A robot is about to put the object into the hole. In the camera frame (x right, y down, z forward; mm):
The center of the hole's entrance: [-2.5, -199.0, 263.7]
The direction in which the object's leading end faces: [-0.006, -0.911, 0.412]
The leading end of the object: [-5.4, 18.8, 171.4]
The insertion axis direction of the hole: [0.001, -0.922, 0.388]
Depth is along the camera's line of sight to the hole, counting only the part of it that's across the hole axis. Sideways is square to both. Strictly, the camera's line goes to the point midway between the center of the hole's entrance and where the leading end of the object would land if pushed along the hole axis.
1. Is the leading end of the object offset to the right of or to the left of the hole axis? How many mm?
Left, 2.8 mm
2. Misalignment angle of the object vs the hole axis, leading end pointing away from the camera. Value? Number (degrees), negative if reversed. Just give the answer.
1.5
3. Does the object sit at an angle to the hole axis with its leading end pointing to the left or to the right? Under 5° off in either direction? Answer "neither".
neither
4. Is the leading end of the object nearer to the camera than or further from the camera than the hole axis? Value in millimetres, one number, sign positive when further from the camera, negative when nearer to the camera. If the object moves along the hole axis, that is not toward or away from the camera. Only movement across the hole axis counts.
-0.6
